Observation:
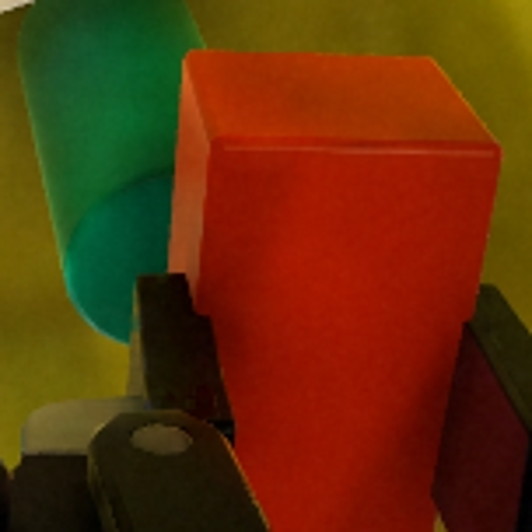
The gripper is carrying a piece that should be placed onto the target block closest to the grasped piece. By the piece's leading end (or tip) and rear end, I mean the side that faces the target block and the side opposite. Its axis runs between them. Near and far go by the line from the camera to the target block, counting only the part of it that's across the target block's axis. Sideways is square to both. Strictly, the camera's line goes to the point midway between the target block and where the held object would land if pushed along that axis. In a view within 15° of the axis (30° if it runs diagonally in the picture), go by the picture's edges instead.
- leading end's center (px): x=282, y=286
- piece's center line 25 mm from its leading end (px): x=314, y=386
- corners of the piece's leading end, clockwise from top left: x=183, y=46, x=435, y=53, x=367, y=491, x=149, y=486
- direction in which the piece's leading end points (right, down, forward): [0.00, -0.47, 0.89]
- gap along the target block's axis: 8.2 mm
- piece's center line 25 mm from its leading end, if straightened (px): x=335, y=418
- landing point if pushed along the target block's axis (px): x=266, y=248
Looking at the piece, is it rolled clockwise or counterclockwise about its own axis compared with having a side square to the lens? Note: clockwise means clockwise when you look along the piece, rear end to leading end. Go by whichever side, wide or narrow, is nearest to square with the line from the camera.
clockwise
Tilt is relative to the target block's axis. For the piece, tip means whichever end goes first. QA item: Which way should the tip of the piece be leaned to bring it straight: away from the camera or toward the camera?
The tip should be leaned 12° toward the camera.
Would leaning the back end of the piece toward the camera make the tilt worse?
Yes
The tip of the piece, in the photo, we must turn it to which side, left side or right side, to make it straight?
left
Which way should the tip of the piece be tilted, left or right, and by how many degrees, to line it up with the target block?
Left, 2 degrees
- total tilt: 12°
